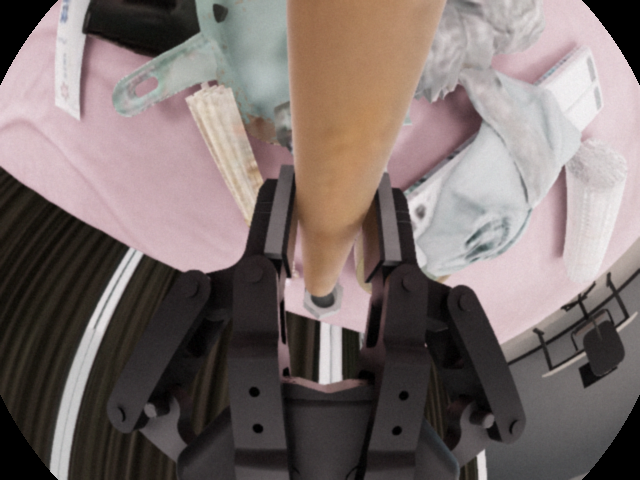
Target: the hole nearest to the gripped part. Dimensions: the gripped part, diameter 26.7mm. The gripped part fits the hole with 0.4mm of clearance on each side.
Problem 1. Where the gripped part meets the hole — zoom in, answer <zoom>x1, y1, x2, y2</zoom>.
<zoom>270, 230, 380, 340</zoom>
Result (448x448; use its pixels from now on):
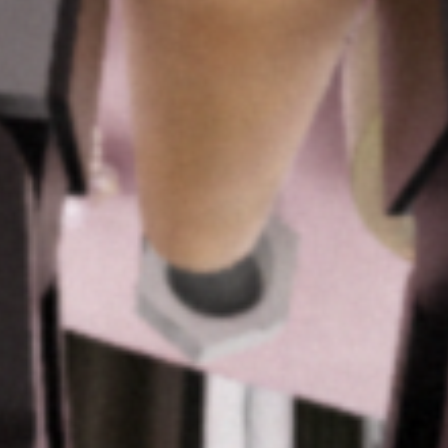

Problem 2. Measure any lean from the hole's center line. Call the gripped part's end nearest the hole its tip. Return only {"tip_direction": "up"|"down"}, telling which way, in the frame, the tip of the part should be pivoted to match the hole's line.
{"tip_direction": "down"}

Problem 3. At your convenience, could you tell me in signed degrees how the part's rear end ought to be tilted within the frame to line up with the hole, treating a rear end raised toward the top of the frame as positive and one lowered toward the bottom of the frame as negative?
+3°

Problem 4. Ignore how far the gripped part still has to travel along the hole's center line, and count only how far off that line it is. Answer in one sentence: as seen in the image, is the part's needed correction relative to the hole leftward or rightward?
Its needed correction is rightward.

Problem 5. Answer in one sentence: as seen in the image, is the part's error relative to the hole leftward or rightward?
Its error is leftward.

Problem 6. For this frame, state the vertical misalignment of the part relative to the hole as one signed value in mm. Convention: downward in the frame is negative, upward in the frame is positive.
+3.8 mm

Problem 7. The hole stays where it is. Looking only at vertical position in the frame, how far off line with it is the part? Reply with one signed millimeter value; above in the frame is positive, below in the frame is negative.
+3.8 mm

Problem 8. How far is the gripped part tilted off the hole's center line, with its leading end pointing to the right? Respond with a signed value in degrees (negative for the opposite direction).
1
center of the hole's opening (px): (219,263)
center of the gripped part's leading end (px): (201,212)
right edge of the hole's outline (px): (274,264)
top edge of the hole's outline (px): (219,210)
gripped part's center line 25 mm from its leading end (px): (206,183)
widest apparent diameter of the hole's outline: 111 px
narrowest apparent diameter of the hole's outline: 107 px
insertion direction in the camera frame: [-0.06, 0.44, 0.90]

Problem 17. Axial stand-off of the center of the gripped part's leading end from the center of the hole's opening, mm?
Hard to tell from nearly end-on: probably 18 to 43 mm. A look from the side would help.
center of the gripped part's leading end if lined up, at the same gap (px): (230,230)
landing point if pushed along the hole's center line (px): (194,248)
